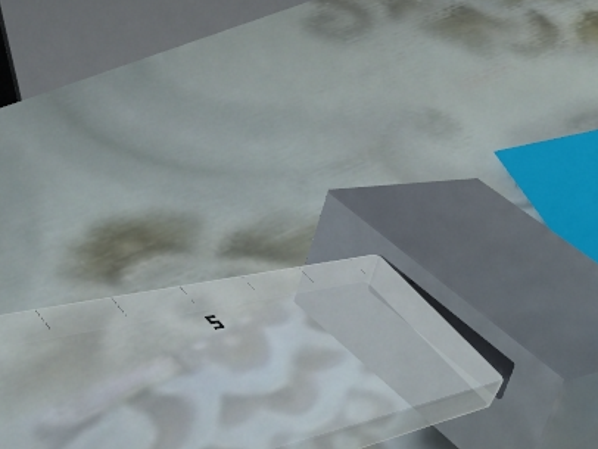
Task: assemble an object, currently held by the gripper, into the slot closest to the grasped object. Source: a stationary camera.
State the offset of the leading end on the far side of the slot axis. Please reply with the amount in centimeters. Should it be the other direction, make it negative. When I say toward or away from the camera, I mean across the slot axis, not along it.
-0.5
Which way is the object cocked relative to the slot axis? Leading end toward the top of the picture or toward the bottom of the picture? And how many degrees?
Up, 1.2 degrees
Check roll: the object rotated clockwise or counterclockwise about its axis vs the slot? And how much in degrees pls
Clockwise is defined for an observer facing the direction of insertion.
Clockwise, 6.7 degrees
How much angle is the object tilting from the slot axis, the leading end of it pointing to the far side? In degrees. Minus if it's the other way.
0.7
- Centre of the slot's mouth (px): (437, 324)
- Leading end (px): (434, 327)
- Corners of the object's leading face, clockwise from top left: (378, 252), (507, 380), (493, 406), (366, 279)
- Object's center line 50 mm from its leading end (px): (139, 397)
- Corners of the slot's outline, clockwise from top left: (379, 253), (515, 363), (500, 401), (367, 289)
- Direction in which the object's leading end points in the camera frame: [0.62, -0.10, 0.78]
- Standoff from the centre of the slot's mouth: 0.5 cm
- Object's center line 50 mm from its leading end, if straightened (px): (134, 388)
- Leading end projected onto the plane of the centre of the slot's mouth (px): (459, 322)
